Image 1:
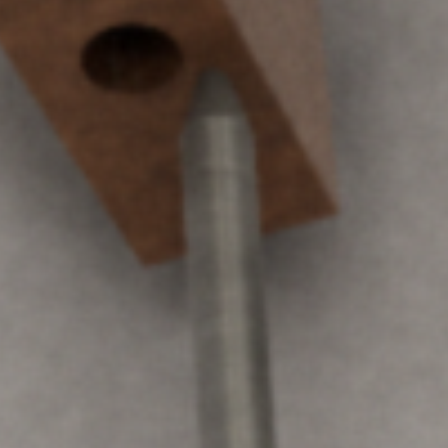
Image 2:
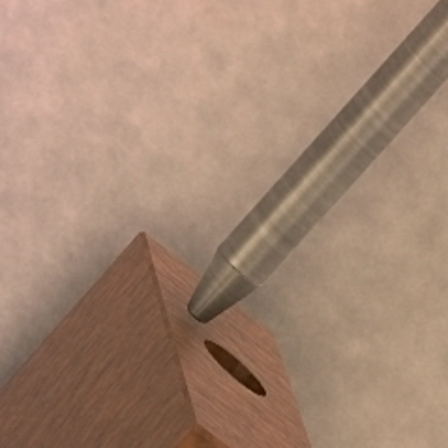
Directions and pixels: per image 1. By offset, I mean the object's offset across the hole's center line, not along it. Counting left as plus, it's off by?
-6.6 mm
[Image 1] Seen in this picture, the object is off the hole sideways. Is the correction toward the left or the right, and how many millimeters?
Toward the left, 6.6 mm
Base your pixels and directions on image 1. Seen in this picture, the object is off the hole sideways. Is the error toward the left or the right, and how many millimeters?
Toward the right, 6.6 mm
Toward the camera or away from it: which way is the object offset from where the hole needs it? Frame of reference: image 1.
Away
